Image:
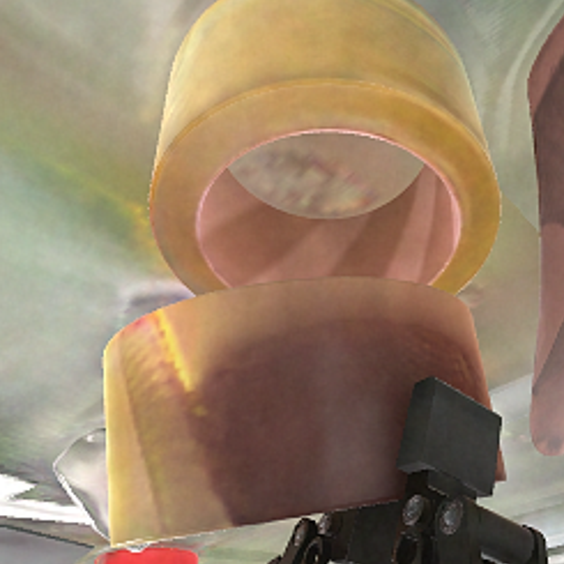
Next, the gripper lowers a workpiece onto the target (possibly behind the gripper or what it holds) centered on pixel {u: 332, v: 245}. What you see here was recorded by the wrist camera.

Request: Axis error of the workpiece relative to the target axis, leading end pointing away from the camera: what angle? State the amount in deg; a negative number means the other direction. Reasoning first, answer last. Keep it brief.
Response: If it were straight, the workpiece would be seen about 58° from end-on
It's seen about 73° from end-on
Its back end leans 73 - 58 = 15° farther from the camera, so its leading end points closer to the camera
=> -15
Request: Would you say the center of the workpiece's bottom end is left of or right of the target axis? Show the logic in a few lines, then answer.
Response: Leading end at x=300, y=352, target at x=332, y=245
Gap along the axis ≈ 37.0 mm
Pushed straight on, it lands at x=298, y=254
Its miss has a component of 34.7 px left
Scale that way ≈ 3.16 px/mm
Offset = 34.7 / 3.16 = 11.0 mm
=> left
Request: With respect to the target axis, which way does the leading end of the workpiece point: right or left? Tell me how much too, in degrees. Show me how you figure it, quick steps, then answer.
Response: Leading end at x=300, y=352
30 mm back along its center line: x=313, y=456
If it were straight, that would be at x=301, y=450
The difference has a component of 10.8 px right
At about 3.8 px/mm, that's 10.8 / 3.8 = 2.8 mm
Its back end leans asin(2.8 / 30) = 5° that way, so its leading end points left
=> left, 5°
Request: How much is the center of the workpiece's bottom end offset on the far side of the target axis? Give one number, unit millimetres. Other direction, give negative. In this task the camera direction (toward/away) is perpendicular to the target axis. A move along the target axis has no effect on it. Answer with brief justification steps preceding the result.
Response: Leading end at x=300, y=352, target at x=332, y=245
Gap along the axis ≈ 37.0 mm
Pushed straight on, it lands at x=298, y=254
Its miss has a component of 9.5 px farther from the camera
Scale that way ≈ 2.19 px/mm
Offset = 9.5 / 2.19 = 4.3 mm
=> 4.3
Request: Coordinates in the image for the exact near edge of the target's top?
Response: x=333, y=78
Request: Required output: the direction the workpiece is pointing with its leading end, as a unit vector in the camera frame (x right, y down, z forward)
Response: [-0.16, -0.96, 0.23]
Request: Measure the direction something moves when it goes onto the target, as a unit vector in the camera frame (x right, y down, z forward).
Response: [-0.10, -0.87, 0.49]
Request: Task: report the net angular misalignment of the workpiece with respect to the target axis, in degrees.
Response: 16°
